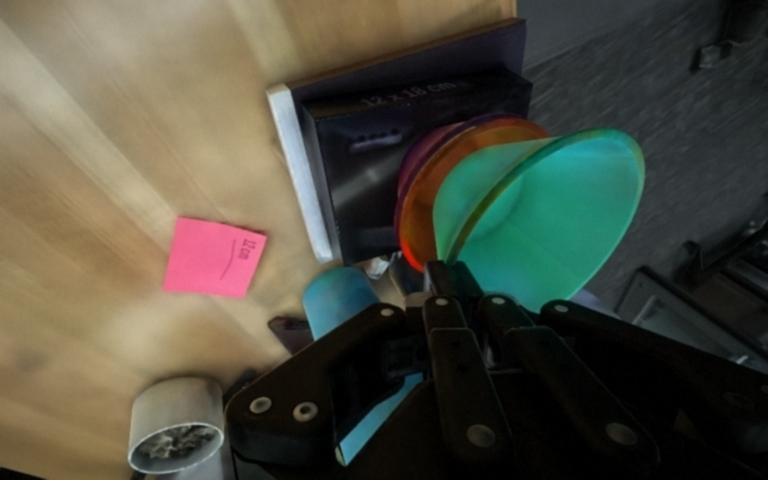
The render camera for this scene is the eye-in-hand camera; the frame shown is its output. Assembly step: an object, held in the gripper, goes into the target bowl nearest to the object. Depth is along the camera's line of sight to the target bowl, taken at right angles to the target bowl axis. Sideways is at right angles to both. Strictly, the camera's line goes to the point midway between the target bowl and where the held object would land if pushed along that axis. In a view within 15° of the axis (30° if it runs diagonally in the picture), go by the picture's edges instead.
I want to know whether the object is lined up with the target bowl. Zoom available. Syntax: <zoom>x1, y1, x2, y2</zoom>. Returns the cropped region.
<zoom>250, 0, 600, 350</zoom>
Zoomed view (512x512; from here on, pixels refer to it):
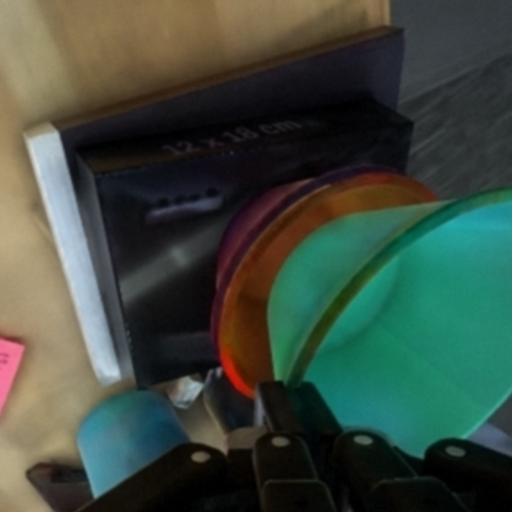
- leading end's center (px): (332, 286)
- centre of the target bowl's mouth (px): (340, 305)
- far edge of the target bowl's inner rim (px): (392, 351)
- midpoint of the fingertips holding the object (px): (283, 409)
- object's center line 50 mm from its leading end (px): (421, 355)
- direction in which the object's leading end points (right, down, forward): [-0.42, -0.55, 0.72]
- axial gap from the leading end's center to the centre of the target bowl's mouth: 13 mm
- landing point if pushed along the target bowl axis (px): (315, 272)
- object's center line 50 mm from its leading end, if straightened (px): (415, 359)
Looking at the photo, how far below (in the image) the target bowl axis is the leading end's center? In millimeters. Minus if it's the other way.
-4
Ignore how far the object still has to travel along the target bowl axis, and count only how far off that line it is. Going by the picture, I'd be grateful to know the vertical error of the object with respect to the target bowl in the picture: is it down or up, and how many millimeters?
Up, 4 mm
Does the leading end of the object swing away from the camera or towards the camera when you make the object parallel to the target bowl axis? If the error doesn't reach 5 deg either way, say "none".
none
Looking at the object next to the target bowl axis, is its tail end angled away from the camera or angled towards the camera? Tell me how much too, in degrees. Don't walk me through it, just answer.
away, 0.8 deg
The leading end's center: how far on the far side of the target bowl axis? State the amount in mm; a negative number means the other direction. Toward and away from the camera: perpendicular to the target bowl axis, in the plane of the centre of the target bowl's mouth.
-27
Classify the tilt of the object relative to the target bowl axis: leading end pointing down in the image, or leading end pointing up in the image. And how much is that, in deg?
down, 2.6 deg
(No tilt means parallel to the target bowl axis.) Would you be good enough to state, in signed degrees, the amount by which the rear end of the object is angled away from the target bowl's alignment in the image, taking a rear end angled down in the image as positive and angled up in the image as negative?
-2.6°
